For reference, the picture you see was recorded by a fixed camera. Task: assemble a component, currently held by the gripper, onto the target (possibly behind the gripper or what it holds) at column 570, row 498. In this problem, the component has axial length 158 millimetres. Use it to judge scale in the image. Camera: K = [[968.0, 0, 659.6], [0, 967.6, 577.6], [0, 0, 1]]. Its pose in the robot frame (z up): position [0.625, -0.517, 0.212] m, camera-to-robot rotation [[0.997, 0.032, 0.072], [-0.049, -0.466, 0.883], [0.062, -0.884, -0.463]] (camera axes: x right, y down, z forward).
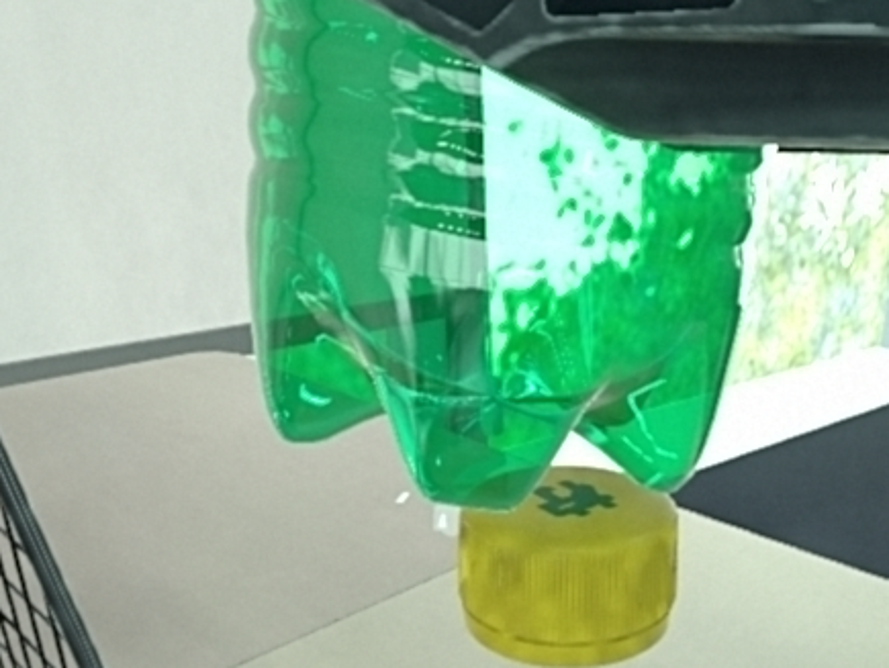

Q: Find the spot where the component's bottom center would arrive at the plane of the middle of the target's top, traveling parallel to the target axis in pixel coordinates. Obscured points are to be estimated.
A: (492, 491)
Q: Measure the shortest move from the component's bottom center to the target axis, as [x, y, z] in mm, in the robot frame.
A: [10.5, -1.3, 0.0]
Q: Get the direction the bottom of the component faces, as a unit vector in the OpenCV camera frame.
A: [-0.16, 0.90, 0.40]
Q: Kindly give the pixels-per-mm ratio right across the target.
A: 7.6
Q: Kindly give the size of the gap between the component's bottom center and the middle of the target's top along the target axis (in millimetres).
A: 7 mm
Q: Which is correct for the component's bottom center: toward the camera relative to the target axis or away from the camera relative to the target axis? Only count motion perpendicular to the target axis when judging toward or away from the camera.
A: Away
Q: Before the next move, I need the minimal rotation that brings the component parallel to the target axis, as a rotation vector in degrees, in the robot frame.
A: [3, -6, 0]
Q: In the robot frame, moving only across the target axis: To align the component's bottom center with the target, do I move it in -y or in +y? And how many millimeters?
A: -y, 1 mm
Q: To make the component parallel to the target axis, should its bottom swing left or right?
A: Right
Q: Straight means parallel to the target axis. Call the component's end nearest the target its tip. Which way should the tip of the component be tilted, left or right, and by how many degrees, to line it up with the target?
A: Right, 6 degrees
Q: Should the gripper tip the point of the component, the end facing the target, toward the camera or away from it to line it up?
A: Away from it
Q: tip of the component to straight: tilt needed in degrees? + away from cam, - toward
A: +3°
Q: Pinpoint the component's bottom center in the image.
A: (491, 443)
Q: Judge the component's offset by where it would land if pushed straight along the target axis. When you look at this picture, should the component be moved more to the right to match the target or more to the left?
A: right
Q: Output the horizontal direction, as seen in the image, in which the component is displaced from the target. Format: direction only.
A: left
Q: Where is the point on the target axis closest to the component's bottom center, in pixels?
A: (571, 450)
